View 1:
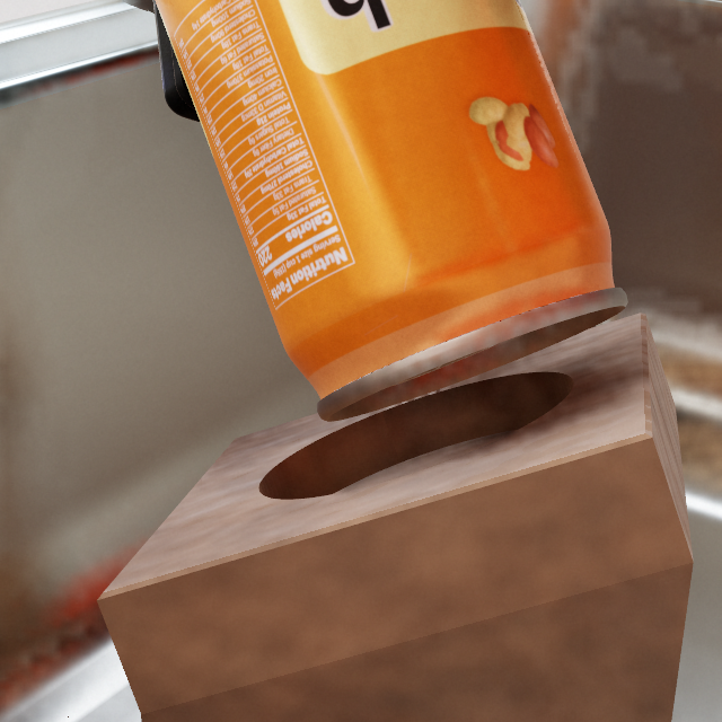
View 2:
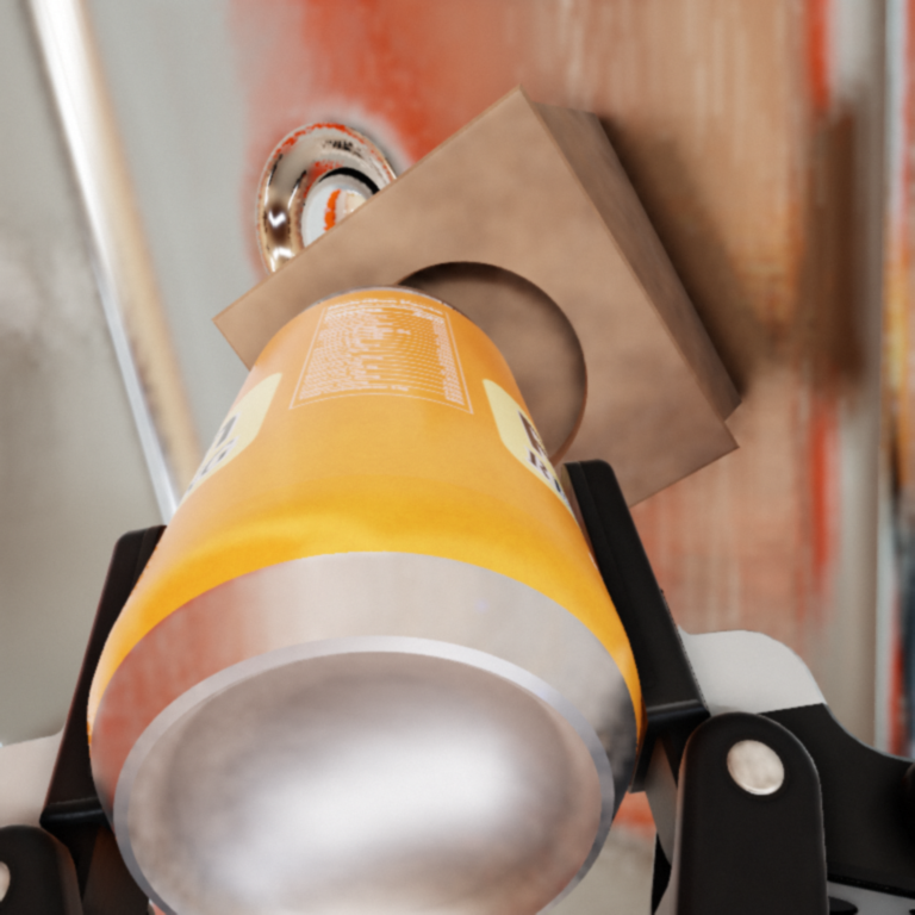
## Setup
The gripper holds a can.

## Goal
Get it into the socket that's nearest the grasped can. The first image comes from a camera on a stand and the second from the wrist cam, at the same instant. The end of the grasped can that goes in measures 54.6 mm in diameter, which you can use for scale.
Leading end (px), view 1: (475, 365)
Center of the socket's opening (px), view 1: (414, 432)
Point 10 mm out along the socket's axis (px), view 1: (395, 377)
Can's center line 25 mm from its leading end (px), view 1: (420, 222)
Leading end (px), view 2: (384, 404)
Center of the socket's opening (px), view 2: (463, 388)
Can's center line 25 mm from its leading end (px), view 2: (383, 454)
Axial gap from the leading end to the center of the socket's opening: 9.4 mm
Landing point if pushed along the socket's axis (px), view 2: (393, 395)
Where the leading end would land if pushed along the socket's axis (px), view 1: (493, 418)

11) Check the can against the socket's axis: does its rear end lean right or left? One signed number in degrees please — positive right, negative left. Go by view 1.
-1.7

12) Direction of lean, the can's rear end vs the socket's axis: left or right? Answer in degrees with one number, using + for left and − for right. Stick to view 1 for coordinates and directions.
1.7

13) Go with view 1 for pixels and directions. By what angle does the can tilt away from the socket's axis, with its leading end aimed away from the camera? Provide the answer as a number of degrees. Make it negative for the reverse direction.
-14.5

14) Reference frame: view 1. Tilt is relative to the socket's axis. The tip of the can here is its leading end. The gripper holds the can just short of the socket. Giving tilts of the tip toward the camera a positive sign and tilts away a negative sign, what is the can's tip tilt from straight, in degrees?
+14.5°

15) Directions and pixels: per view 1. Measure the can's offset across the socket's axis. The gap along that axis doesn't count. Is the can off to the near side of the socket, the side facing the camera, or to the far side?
near

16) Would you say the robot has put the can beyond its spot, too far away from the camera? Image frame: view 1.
No
